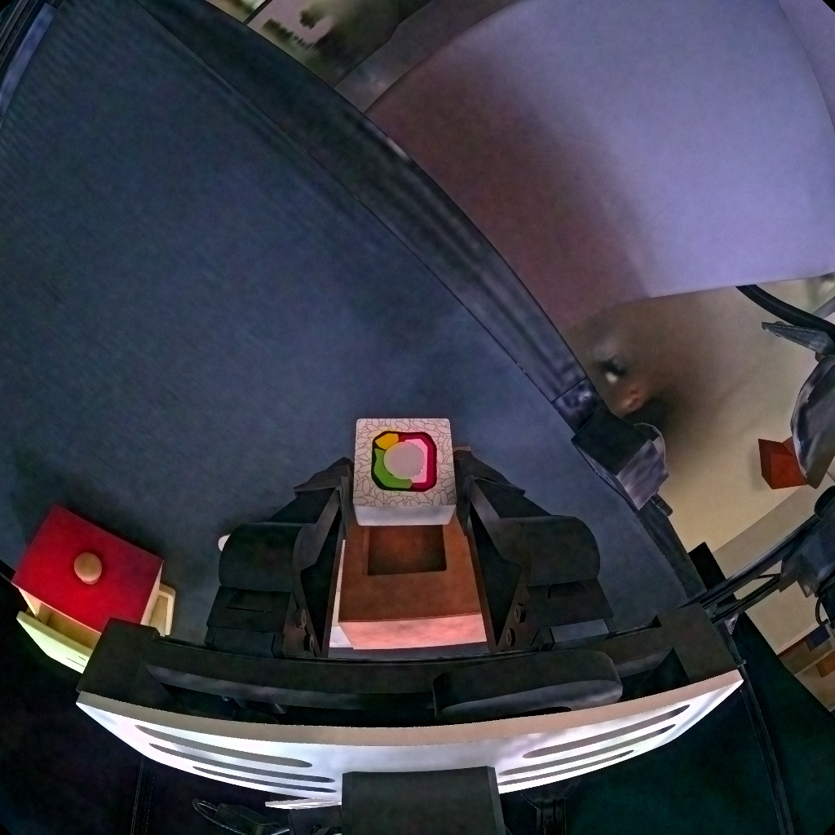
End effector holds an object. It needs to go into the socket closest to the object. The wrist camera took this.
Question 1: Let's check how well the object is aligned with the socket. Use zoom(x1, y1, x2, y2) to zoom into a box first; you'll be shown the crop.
zoom(310, 380, 560, 630)
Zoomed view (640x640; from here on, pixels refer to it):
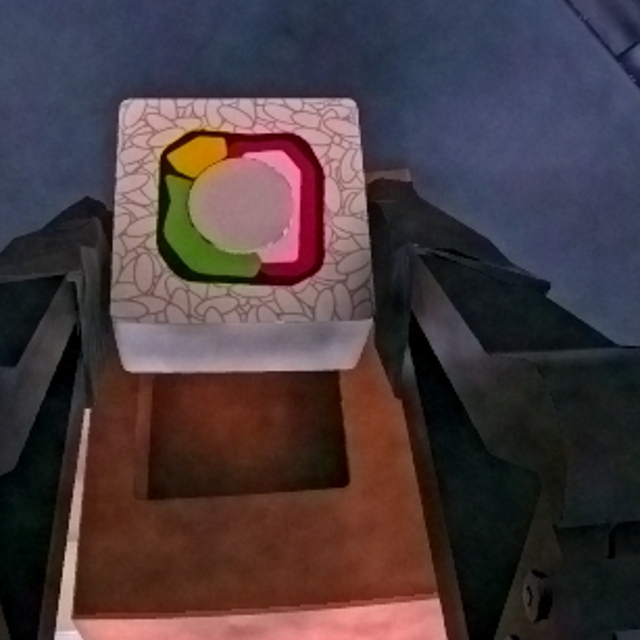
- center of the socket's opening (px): [239, 407]
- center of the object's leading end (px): [238, 265]
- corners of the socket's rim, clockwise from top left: [142, 335], [334, 321], [351, 486], [132, 500]
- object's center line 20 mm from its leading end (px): [240, 209]
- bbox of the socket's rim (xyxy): [132, 321, 351, 500]
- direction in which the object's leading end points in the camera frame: [-0.05, 0.56, 0.83]
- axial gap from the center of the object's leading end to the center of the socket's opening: 33.6 mm
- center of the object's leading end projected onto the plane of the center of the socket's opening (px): [256, 388]
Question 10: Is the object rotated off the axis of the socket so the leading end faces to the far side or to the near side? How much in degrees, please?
far side, 20°
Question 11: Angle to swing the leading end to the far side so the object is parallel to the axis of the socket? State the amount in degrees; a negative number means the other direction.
-20
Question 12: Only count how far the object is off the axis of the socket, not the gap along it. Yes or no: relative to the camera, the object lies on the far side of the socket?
Yes
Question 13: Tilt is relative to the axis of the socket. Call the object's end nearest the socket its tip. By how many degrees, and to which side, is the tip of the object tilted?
4° to the left
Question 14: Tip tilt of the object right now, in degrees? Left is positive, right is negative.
+4°
